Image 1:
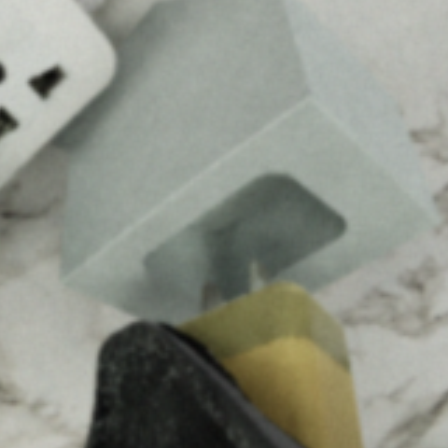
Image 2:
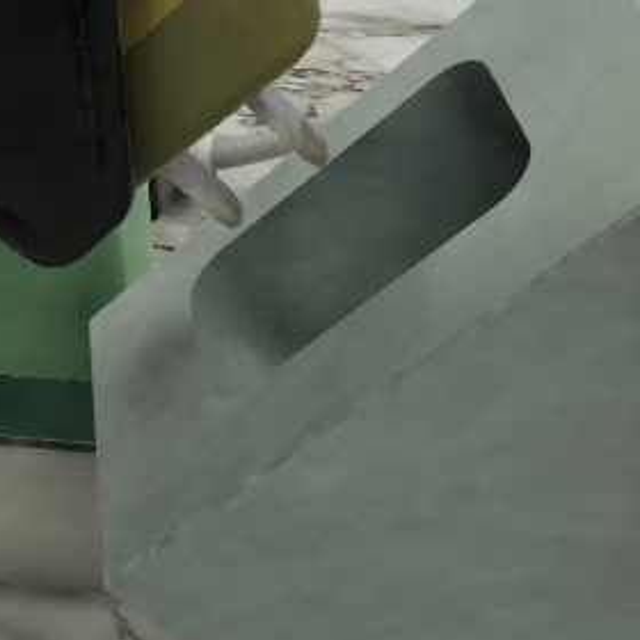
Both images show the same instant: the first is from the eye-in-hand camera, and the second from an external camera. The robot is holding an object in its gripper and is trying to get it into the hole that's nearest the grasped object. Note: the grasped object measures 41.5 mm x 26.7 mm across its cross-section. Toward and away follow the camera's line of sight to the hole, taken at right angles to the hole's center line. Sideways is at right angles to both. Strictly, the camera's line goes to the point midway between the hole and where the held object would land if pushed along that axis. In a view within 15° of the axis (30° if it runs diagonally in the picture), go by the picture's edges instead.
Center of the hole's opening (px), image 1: (243, 245)
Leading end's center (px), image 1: (233, 273)
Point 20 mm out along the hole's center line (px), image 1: (251, 316)
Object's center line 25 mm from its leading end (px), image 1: (241, 370)
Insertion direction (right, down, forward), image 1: [-0.08, -0.86, 0.51]
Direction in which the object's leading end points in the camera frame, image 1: [-0.05, -0.85, 0.52]
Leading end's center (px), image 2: (280, 187)
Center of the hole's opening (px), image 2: (342, 230)
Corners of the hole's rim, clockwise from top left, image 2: (186, 277), (475, 44), (544, 169), (207, 418)
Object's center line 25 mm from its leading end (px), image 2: (130, 50)
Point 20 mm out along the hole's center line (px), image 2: (227, 124)
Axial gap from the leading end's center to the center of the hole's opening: 8.3 mm
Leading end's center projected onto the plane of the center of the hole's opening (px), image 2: (326, 230)
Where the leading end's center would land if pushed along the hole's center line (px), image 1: (230, 245)

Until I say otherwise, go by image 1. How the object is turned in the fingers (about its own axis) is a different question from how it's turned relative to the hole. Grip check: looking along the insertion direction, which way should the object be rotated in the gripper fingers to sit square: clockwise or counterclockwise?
Counterclockwise

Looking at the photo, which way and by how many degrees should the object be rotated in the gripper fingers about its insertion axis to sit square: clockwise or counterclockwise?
counterclockwise, 8°

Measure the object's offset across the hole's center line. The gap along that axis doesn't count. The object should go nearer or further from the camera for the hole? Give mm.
Further, 0.7 mm.

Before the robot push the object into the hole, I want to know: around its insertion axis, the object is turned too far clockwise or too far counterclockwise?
Too far clockwise

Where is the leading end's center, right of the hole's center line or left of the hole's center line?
Left

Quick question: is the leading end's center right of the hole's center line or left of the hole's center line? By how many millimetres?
Left, 2.9 mm

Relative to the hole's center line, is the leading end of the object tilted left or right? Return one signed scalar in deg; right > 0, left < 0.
1

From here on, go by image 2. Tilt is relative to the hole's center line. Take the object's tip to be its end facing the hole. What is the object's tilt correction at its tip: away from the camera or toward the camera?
The tip needs 2° away from the camera.
